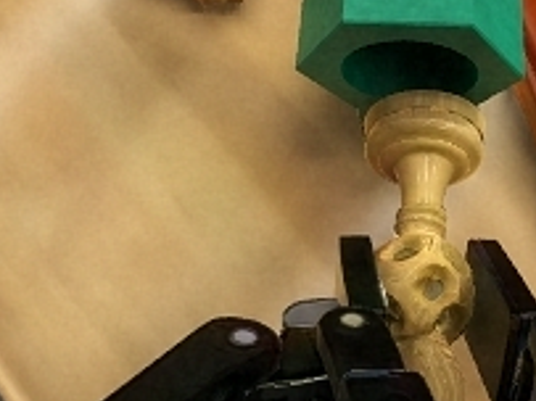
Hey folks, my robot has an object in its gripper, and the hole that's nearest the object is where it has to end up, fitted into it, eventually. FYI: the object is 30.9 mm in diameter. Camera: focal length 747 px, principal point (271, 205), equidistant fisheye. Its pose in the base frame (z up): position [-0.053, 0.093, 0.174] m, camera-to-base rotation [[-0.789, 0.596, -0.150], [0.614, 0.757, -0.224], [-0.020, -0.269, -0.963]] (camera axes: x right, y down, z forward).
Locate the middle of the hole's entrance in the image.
(409, 74)
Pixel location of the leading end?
(424, 126)
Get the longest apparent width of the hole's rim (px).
138
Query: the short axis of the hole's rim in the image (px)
62
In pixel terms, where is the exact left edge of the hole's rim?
(340, 71)
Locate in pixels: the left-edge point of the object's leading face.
(363, 124)
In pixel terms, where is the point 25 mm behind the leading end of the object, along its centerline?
(422, 215)
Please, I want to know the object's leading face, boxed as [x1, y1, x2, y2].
[364, 89, 485, 159]
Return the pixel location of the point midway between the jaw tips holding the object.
(412, 272)
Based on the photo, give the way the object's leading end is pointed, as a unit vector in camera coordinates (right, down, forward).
[0.12, -0.88, 0.46]
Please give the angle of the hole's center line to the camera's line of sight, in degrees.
64
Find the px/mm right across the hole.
4.4
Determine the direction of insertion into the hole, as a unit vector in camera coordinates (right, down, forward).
[0.11, -0.96, 0.27]
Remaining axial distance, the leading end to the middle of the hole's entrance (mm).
4 mm
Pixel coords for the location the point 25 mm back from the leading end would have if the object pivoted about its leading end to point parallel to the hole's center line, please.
(420, 222)
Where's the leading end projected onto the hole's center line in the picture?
(408, 88)
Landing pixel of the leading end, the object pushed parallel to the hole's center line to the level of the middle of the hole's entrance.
(425, 113)
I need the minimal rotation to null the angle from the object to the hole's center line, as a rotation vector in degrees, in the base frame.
[-9, 8, 1]
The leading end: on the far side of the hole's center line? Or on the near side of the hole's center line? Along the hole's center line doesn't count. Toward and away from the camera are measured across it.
Far side
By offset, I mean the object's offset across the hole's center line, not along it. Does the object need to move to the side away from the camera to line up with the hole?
No
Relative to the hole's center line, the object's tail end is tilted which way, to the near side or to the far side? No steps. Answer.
Near side
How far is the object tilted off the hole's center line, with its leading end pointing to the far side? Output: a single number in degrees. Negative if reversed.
12
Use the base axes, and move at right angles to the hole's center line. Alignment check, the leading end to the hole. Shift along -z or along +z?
+z
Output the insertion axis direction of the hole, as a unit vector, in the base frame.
[-0.69, -0.72, 0.00]
